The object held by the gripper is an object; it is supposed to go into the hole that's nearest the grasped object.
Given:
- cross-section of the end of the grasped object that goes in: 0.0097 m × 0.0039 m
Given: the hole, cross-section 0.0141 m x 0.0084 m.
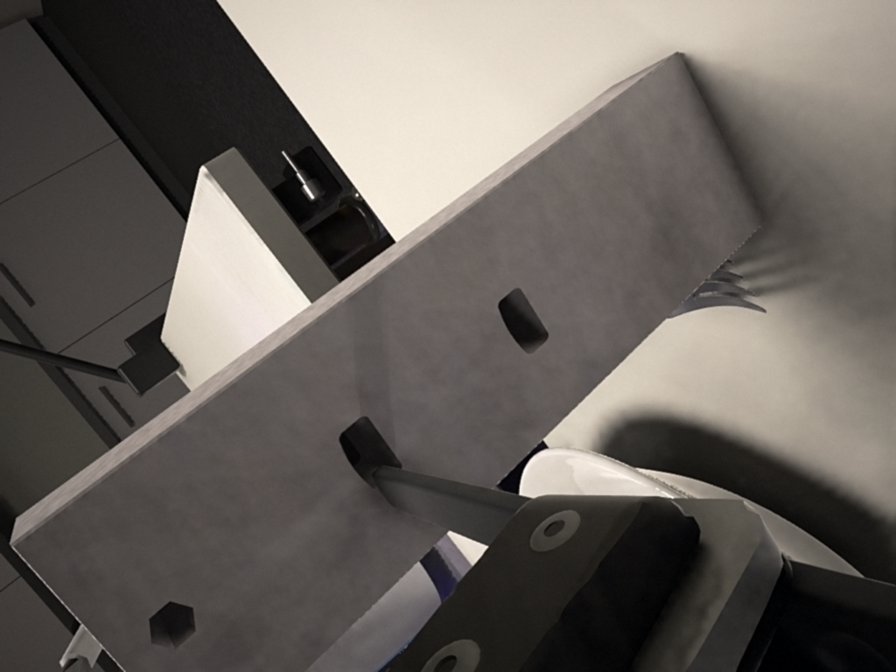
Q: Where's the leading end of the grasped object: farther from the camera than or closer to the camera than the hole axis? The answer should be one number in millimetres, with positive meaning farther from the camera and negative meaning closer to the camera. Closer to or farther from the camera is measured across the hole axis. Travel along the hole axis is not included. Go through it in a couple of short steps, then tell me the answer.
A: Leading end at x=385, y=486, hole at x=369, y=454
Gap along the axis ≈ 1.4 mm
Pushed straight in, it lands at x=382, y=485
Its miss has a component of 21.1 px farther from the camera
Scale that way ≈ 4.67 px/mm
Offset = 21.1 / 4.67 = 4.5 mm
=> 4.5
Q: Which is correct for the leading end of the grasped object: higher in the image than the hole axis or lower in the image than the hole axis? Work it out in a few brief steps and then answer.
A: Leading end at x=385, y=486, hole at x=369, y=454
Gap along the axis ≈ 1.4 mm
Pushed straight in, it lands at x=382, y=485
Its miss has a component of 26.0 px down in the image
Scale that way ≈ 5.18 px/mm
Offset = 26.0 / 5.18 = 5.0 mm
=> lower
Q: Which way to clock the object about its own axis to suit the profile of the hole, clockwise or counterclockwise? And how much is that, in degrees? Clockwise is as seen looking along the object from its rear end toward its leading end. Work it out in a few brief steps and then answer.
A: Across its leading end, its midline runs from x=378, y=492 to x=392, y=480
Matched to the hole, that would run from x=378, y=492 to x=392, y=479
So it's rolled about 1° clockwise
=> counterclockwise, 1 degree
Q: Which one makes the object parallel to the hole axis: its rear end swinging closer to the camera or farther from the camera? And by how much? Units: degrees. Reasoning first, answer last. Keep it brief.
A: If it were straight, the object would be seen about 24° from end-on
It's seen about 23° from end-on
Its rear end leans 24 - 23 = 1° closer to the camera, so its leading end points farther from the camera
=> farther, 1 degree
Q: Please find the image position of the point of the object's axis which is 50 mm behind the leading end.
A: x=522, y=531
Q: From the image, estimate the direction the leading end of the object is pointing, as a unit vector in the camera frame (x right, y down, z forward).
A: [-0.45, 0.05, 0.89]
